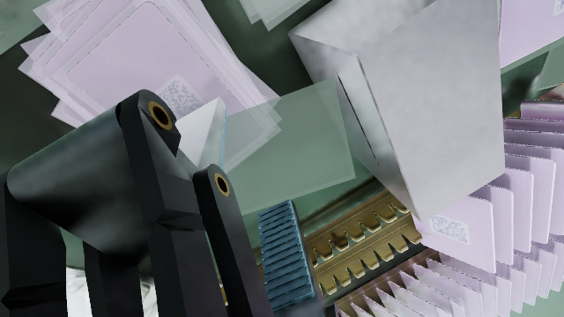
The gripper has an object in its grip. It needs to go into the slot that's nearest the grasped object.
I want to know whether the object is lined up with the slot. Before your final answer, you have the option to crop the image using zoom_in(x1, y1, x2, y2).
zoom_in(190, 0, 440, 250)
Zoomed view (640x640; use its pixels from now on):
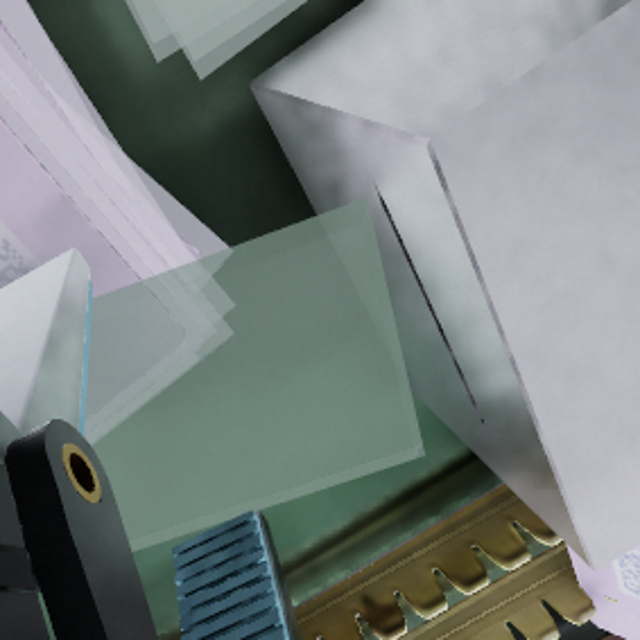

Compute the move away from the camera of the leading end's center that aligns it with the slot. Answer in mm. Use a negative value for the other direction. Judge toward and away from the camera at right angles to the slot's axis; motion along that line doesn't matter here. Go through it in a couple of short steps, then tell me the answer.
Leading end at (399, 342), slot at (437, 321)
Gap along the axis ≈ 7.3 mm
Pushed straight in, it lands at (430, 322)
Its miss has a component of 6.4 px away from the camera
Scale that way ≈ 1.19 px/mm
Offset = 6.4 / 1.19 = 5.4 mm
Final answer: -5.4

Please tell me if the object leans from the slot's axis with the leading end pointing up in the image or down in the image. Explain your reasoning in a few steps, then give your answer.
Leading end at (399, 342)
50 mm back along its center line: (172, 421)
If it were straight, that would be at (198, 475)
The difference has a component of 59.6 px up in the image
At about 4.72 px/mm, that's 59.6 / 4.72 = 12.6 mm
Its tail end leans asin(12.6 / 50) = 15° that way, so its leading end points down in the image
Final answer: Down

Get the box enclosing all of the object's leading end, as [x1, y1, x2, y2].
[367, 197, 425, 455]

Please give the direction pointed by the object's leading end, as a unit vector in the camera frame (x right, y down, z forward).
[0.94, -0.33, -0.09]

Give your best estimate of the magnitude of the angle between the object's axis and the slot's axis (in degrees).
15°
